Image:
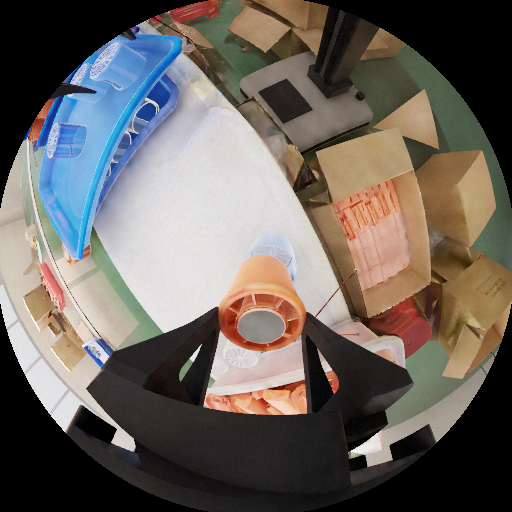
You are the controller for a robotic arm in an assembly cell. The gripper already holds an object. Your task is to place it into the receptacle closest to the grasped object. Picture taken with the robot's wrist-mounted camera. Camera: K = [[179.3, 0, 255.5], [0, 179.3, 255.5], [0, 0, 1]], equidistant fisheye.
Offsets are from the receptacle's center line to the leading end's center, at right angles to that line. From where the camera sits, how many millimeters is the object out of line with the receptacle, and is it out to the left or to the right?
4 mm, to the left
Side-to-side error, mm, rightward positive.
-4 mm
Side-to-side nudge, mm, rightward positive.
4 mm
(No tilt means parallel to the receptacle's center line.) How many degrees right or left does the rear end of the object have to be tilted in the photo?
6° left.
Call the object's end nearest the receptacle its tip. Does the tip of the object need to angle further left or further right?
Further right
